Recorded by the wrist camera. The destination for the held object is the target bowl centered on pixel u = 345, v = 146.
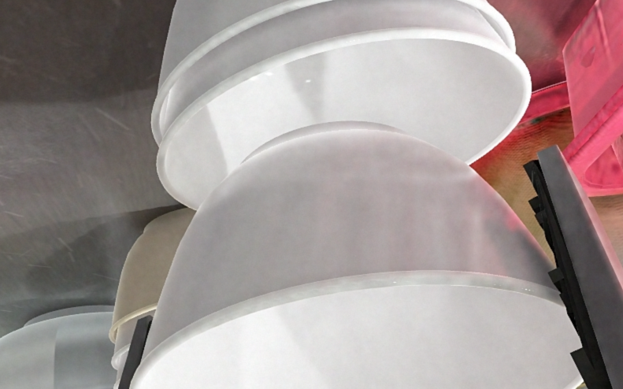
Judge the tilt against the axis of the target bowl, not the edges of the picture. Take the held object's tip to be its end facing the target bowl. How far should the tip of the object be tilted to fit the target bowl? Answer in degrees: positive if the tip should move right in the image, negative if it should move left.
-4°
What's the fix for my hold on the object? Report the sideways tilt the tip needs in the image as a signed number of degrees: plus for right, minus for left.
-4°
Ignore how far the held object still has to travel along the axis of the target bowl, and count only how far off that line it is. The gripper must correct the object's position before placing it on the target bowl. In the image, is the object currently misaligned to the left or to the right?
To the left
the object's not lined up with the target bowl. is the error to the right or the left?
to the left
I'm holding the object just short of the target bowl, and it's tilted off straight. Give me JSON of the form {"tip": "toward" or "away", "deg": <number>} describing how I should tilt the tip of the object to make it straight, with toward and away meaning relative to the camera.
{"tip": "toward", "deg": 13}
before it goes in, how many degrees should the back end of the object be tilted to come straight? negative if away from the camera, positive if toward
-13°
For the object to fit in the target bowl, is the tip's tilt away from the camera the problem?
Yes
